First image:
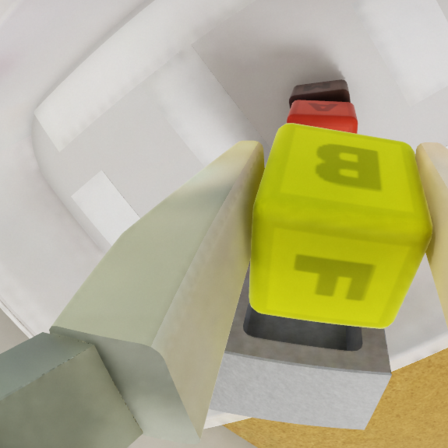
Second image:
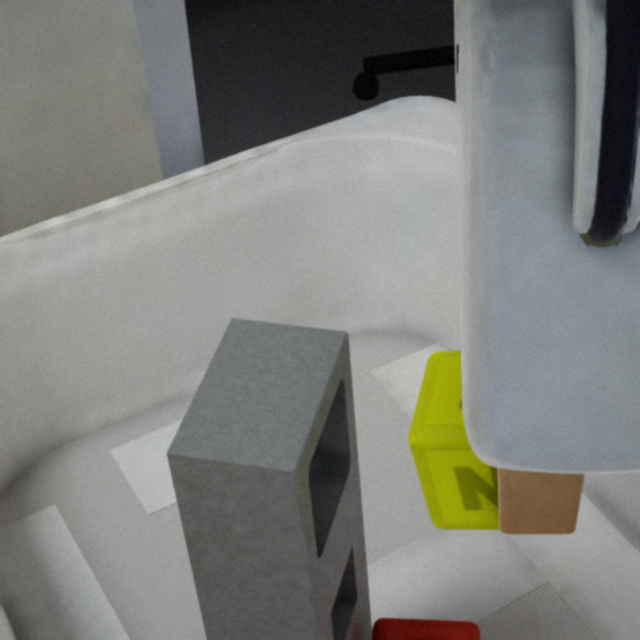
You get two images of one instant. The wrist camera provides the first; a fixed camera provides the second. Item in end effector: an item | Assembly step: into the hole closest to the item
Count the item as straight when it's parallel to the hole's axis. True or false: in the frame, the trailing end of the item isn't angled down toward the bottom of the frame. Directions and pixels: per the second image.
True
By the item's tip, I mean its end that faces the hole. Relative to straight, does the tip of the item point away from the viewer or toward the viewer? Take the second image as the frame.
away
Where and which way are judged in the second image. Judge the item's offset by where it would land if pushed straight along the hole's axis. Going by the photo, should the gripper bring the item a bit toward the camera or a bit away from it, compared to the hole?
A bit away from the camera, 14 mm.
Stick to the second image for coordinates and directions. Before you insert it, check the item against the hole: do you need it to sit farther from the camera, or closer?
Farther
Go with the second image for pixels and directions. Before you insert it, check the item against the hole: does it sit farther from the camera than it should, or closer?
Closer
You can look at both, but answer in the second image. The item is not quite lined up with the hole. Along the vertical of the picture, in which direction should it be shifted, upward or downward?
Downward
